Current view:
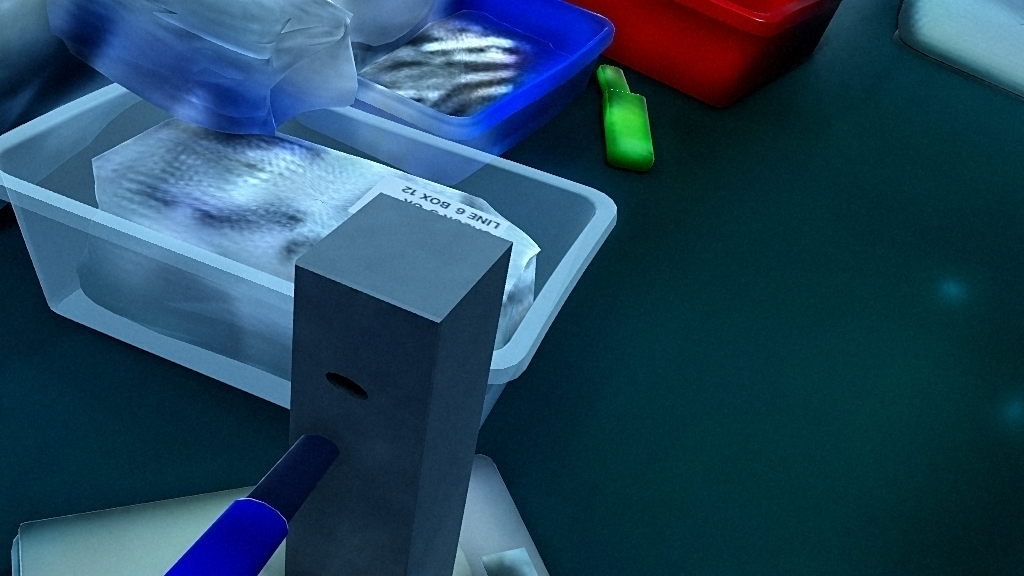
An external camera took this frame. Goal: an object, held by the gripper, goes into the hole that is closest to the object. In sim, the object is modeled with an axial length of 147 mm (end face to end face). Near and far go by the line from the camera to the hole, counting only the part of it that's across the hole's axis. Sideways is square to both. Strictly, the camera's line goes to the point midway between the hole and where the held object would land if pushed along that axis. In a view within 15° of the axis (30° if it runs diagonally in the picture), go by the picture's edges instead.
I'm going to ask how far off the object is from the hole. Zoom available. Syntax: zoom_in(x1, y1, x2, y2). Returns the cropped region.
zoom_in(150, 316, 410, 576)
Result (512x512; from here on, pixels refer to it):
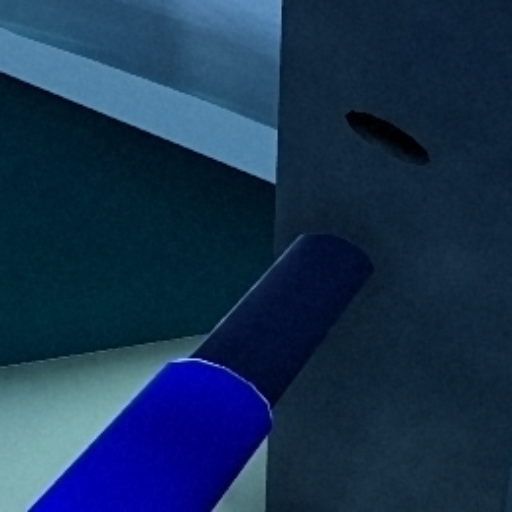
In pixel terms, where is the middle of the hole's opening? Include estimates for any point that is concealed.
[387, 138]
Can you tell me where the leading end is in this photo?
[349, 239]
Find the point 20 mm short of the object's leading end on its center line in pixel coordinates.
[222, 391]
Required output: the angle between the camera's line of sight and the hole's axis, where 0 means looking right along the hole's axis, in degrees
49.3
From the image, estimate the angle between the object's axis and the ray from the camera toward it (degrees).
47.2
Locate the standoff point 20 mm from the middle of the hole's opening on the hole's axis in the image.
[254, 276]
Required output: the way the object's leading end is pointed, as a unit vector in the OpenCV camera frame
[0.33, -0.46, 0.83]
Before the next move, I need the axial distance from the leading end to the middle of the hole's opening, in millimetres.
10.2
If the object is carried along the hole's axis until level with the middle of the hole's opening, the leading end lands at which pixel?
[412, 171]
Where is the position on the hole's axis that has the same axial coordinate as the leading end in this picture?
[322, 205]
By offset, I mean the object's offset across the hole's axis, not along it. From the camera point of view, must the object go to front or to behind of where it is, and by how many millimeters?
To front, 1.0 mm
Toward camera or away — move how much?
1.0 mm toward the camera.
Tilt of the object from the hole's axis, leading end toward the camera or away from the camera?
Away
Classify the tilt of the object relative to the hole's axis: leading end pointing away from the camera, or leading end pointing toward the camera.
Away
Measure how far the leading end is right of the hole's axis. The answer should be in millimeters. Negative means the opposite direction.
3.6
